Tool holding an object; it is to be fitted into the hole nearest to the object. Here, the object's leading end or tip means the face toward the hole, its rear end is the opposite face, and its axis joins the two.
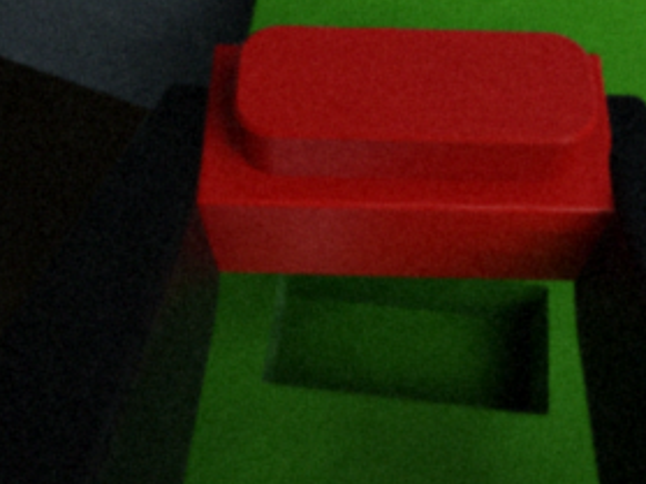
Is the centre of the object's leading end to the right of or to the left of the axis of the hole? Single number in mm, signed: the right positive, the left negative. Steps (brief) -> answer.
Leading end at (395, 203), hole at (409, 332)
Gap along the axis ≈ 33.6 mm
Pushed straight in, it lands at (380, 327)
Its miss has a component of 29.1 px to the left
Scale that way ≈ 8.11 px/mm
Offset = 29.1 / 8.11 = 3.6 mm
Final answer: -3.6
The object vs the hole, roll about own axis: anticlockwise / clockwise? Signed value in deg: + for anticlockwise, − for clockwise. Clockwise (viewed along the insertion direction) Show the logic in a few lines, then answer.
Across its leading end, its midline runs from (221, 198) to (569, 207)
Matched to the hole, that would run from (223, 185) to (570, 221)
So it's rolled about 5° anticlockwise
Final answer: 5
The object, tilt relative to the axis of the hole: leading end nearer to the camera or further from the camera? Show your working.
If it were straight, the object would be seen about 27° from end-on
It's seen about 24° from end-on
Its rear end leans 27 - 24 = 3° nearer to the camera, so its leading end points further from the camera
Final answer: further
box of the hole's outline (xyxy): [261, 256, 549, 415]
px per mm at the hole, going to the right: 8.1
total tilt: 3 deg
